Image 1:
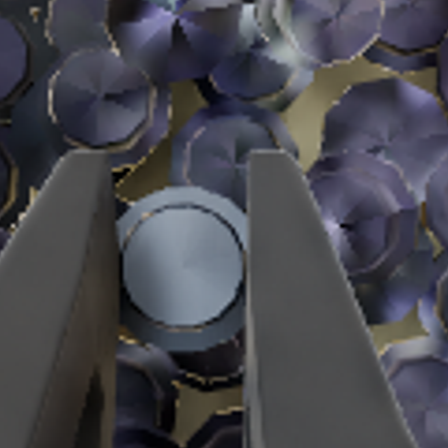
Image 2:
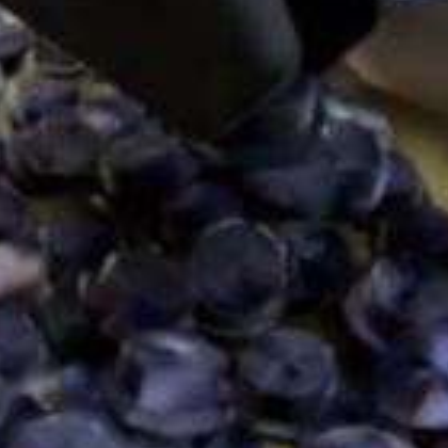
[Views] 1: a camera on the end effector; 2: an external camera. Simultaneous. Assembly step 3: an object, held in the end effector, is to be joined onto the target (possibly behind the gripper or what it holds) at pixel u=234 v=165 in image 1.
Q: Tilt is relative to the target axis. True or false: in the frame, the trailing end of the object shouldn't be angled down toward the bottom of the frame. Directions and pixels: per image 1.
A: False
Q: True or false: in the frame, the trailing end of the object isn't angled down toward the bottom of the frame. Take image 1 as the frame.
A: True
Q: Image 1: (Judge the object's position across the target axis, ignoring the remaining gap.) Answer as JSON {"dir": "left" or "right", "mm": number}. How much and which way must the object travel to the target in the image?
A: {"dir": "right", "mm": 4.0}
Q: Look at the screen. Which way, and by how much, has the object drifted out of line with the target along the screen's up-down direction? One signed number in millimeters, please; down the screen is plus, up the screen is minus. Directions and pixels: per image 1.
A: +8.5 mm
